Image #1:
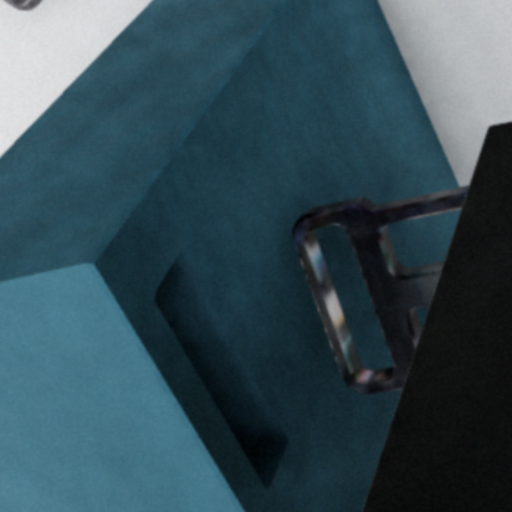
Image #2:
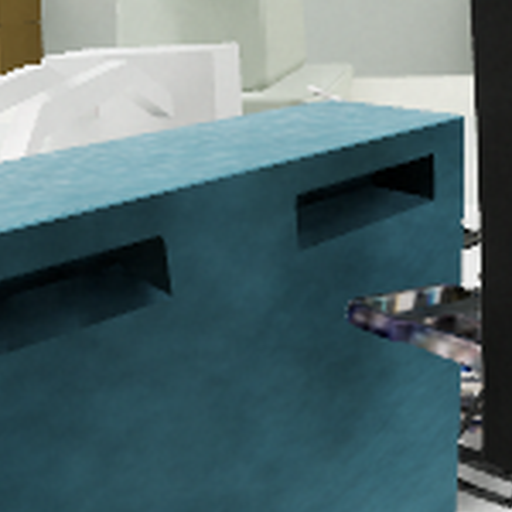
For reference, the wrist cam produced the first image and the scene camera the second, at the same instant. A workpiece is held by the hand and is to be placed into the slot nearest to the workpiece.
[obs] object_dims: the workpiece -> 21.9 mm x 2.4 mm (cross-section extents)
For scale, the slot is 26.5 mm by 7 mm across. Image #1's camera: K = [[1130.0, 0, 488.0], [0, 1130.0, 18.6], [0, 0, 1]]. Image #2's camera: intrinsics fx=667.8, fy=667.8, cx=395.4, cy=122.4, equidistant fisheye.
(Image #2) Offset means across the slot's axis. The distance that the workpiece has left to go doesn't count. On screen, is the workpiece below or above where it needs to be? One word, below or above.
below
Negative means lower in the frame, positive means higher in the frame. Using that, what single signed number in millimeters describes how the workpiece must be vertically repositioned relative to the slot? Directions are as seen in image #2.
+11.6 mm
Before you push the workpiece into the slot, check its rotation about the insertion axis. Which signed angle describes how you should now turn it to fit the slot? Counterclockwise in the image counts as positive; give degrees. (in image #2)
+14°
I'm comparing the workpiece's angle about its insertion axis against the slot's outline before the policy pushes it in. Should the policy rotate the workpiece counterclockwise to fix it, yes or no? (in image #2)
Yes.
